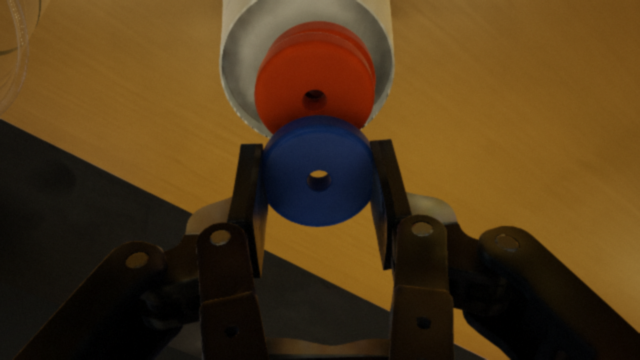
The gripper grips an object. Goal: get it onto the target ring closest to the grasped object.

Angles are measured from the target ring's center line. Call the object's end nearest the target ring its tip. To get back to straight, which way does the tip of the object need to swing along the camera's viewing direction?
Toward the camera
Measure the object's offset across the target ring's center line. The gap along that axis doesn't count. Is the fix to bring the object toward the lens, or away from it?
Toward the lens, 21.5 mm.
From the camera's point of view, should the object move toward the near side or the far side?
Toward the near side.
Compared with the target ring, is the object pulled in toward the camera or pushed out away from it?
Pushed out
